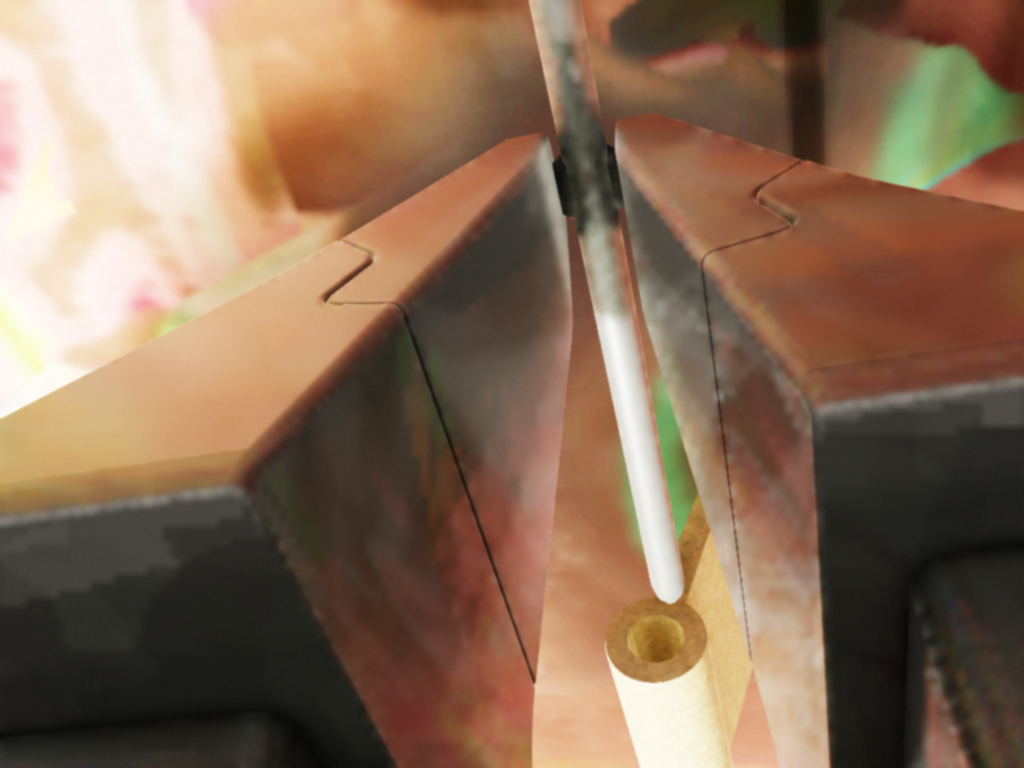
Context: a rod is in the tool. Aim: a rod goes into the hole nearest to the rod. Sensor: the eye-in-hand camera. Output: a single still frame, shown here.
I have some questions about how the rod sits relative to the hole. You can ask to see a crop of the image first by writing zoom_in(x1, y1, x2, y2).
zoom_in(540, 470, 820, 750)
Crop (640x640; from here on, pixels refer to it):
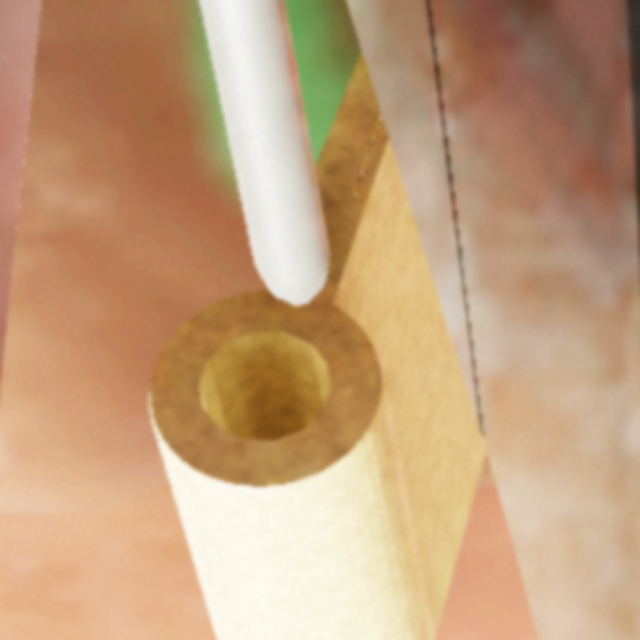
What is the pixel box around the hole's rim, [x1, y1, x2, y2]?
[199, 331, 330, 440]
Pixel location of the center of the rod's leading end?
(299, 294)
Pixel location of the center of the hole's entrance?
(264, 384)
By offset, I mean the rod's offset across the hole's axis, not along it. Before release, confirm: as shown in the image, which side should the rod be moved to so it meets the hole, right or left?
Left
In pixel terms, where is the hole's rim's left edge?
(200, 398)
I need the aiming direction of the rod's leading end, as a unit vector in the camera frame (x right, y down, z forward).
[0.21, 0.74, 0.64]
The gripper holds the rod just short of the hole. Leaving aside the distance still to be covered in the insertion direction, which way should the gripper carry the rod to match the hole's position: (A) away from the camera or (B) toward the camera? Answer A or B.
A
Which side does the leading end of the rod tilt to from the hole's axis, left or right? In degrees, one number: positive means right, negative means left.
-1
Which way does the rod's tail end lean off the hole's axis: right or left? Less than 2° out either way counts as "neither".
neither
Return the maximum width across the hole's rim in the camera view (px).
131 px
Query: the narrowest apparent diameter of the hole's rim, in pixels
108 px
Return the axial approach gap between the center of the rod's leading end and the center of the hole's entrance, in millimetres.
11.3 mm
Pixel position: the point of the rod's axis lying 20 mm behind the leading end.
(256, 71)
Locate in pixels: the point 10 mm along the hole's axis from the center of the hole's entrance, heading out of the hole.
(241, 290)
